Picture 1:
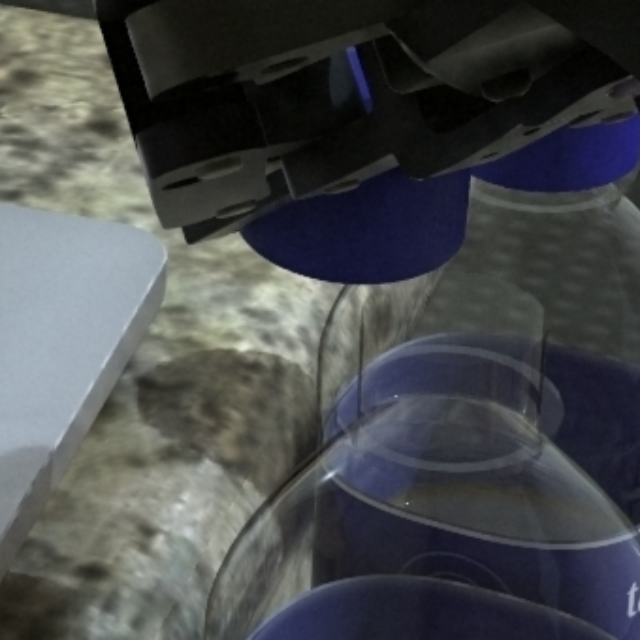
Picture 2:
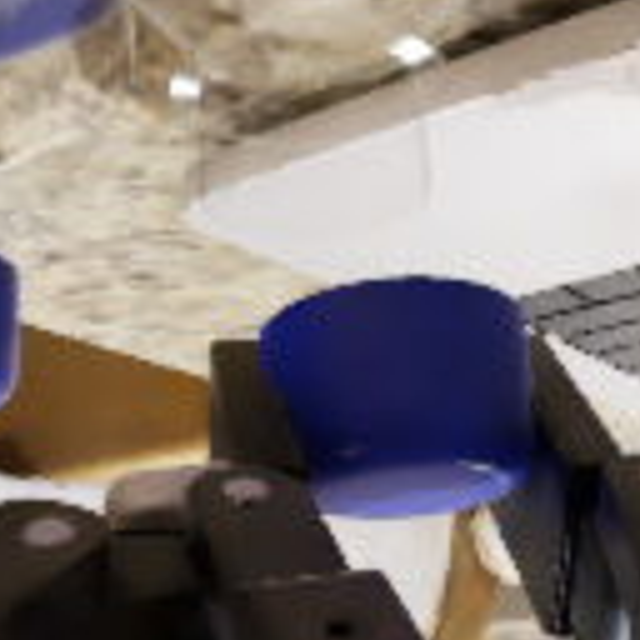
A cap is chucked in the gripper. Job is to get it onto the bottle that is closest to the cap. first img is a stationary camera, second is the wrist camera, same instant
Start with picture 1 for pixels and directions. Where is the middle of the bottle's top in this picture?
x=454, y=316
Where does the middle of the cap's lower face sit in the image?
x=350, y=222
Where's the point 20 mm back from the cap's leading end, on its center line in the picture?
x=361, y=95
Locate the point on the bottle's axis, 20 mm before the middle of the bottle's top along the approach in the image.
x=462, y=186
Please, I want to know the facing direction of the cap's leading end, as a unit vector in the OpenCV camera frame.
[-0.10, 0.80, 0.58]
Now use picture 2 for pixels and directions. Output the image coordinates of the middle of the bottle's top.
x=316, y=199
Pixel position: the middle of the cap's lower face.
x=391, y=328
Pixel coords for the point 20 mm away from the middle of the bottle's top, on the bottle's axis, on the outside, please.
x=327, y=373
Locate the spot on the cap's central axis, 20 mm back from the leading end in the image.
x=406, y=493
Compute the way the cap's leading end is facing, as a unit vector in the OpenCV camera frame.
[-0.02, -0.95, 0.30]
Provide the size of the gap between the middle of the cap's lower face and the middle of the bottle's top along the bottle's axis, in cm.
1.12 cm
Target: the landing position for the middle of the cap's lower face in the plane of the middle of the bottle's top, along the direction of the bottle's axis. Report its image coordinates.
x=384, y=239
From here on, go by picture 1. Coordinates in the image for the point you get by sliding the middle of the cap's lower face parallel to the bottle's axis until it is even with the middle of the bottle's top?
x=346, y=294
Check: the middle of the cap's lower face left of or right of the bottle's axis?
left
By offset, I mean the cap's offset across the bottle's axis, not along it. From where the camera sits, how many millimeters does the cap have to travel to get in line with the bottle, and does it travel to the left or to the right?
14.8 mm, to the right
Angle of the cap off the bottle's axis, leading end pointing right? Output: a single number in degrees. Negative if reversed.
-2
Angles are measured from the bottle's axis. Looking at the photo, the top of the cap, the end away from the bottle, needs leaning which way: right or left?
left
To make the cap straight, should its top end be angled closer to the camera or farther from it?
It should be angled farther from the camera.
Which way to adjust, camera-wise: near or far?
Near.
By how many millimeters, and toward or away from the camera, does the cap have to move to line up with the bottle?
4.5 mm toward the camera.
